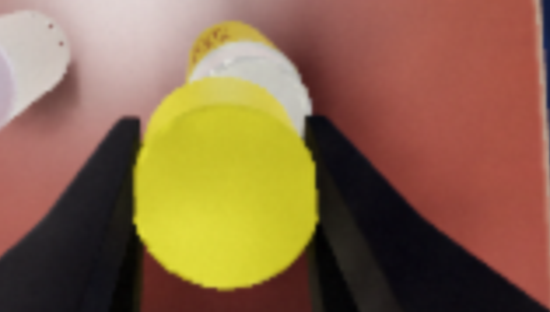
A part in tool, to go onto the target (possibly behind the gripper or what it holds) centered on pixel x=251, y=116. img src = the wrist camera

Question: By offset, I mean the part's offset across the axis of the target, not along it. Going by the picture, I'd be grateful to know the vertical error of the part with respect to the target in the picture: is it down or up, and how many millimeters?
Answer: Down, 2.6 mm

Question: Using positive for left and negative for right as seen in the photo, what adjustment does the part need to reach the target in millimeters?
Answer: -6.2 mm
